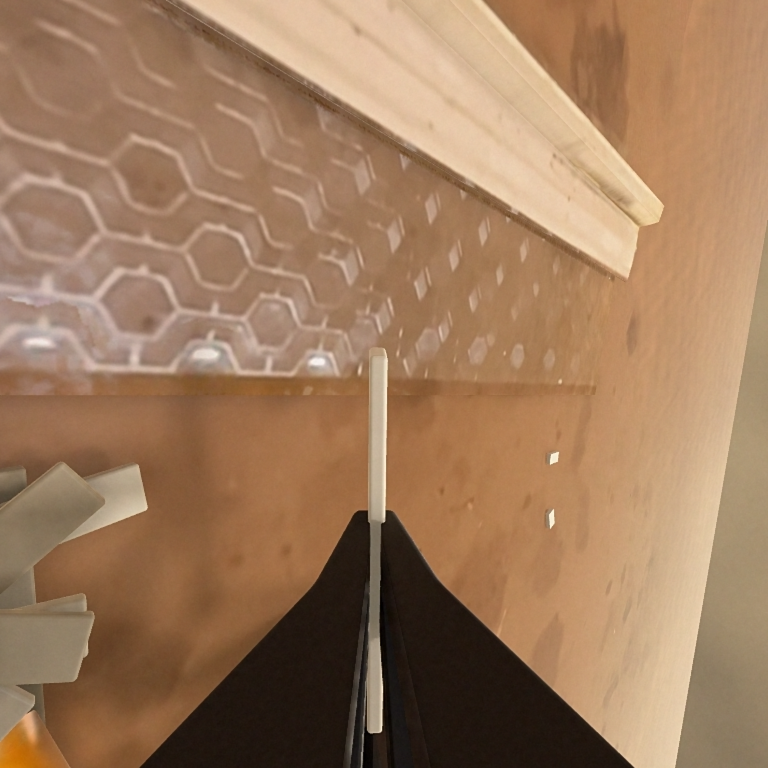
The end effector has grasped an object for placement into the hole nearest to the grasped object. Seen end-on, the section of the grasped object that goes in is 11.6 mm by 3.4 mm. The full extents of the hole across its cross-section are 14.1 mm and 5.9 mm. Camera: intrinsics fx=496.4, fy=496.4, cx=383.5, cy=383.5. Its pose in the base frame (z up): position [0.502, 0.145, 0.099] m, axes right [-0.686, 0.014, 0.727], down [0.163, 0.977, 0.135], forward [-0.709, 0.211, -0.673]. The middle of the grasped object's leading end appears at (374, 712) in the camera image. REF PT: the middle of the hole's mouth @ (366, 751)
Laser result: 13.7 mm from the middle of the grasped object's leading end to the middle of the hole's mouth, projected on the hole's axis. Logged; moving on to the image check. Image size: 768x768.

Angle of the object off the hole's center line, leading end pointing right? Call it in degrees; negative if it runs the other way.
0.5
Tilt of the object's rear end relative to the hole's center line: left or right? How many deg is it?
left, 0.5°
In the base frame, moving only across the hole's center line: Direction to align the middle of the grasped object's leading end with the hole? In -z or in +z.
-z
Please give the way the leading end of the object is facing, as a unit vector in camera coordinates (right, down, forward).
[-0.01, 0.98, 0.22]
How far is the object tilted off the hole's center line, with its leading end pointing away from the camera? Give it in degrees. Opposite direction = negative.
2.7
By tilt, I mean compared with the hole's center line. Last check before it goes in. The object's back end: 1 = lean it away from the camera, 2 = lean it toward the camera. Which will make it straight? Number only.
1
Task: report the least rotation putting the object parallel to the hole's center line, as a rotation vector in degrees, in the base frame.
[2, 0, -2]
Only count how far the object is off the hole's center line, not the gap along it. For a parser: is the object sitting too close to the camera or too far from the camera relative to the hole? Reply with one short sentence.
It is too close to the camera.
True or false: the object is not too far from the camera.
True
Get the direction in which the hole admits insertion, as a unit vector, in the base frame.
[0.05, 1.00, 0.00]
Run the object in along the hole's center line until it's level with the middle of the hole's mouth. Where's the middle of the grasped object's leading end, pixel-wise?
(373, 762)
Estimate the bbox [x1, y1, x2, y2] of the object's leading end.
[366, 692, 382, 735]
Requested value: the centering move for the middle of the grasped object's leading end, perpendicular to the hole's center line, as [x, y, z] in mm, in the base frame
[-1.0, 0.1, -3.1]
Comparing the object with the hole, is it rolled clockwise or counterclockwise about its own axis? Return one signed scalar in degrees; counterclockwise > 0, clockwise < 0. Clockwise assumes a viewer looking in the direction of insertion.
-10.3
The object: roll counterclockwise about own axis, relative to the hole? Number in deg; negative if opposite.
-10.3
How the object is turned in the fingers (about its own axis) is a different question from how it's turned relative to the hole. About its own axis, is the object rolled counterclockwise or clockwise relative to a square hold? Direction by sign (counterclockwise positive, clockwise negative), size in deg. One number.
0.1
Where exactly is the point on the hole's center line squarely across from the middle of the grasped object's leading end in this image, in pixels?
(367, 702)
